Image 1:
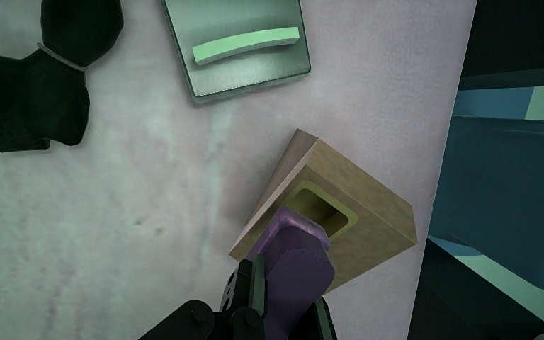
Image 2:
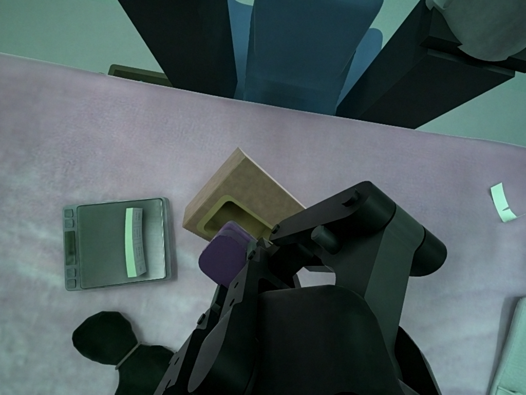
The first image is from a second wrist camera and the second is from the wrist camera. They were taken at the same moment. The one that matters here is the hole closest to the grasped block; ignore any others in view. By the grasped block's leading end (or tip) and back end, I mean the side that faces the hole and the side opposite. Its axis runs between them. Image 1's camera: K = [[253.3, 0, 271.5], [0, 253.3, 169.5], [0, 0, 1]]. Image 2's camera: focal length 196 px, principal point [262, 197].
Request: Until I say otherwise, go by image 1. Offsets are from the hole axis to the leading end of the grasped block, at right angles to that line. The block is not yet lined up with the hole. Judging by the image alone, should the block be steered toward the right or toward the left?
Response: Toward the right
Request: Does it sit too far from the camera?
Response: Yes.
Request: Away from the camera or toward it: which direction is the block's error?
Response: Away from the camera.
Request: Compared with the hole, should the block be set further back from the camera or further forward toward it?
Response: Further forward
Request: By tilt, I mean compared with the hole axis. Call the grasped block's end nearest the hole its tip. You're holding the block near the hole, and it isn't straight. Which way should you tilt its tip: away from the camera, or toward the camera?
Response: toward
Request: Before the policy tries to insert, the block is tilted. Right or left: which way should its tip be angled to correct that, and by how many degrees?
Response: Right, 17.0 degrees
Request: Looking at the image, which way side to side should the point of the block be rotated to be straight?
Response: Right
